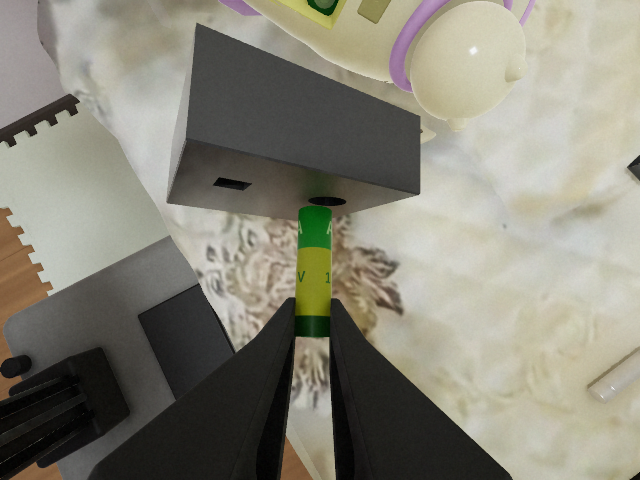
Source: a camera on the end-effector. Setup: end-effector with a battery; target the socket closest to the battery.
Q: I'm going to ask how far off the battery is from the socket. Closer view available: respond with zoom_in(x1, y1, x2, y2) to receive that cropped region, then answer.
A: zoom_in(220, 140, 410, 330)
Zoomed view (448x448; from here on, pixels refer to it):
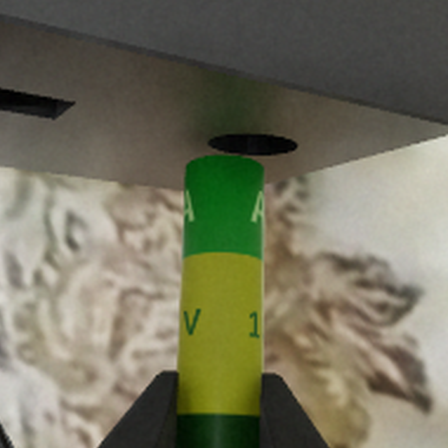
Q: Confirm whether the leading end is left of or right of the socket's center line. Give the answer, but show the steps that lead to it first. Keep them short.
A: Leading end at (225,163), socket at (252,145)
Gap along the axis ≈ 2.9 mm
Pushed straight in, it lands at (225,147)
Its miss has a component of 26.9 px left
Scale that way ≈ 5.72 px/mm
Offset = 26.9 / 5.72 = 4.7 mm
=> left
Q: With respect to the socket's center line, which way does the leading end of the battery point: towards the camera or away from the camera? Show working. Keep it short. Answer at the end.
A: If it were straight, the battery would be seen about 78° from end-on
It's seen about 67° from end-on
Its tail end leans 78 - 67 = 11° towards the camera, so its leading end points away from the camera
=> away
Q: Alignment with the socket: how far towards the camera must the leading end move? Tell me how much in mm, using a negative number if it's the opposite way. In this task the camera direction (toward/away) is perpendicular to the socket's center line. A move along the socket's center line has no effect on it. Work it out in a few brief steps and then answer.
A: Leading end at (225,163), socket at (252,145)
Gap along the axis ≈ 2.9 mm
Pushed straight in, it lands at (225,147)
Its miss has a component of 2.8 px away from the camera
Scale that way ≈ 1.38 px/mm
Offset = 2.8 / 1.38 = 2.0 mm
=> 2.0
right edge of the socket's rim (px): (298,147)
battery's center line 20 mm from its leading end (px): (222,273)
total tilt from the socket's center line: 11°
